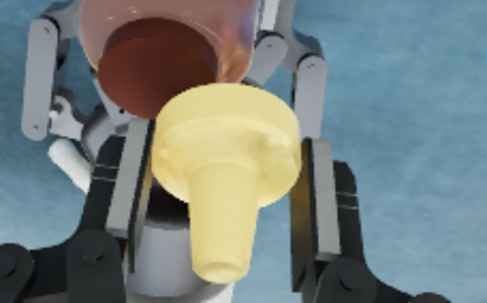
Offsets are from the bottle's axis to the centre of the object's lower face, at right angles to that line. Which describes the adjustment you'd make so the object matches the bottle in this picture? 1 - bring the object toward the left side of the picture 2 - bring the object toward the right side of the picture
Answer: 1
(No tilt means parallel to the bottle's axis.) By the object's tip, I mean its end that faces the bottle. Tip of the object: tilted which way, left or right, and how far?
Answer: 3° to the left
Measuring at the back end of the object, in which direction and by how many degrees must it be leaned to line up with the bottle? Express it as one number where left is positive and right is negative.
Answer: +3°
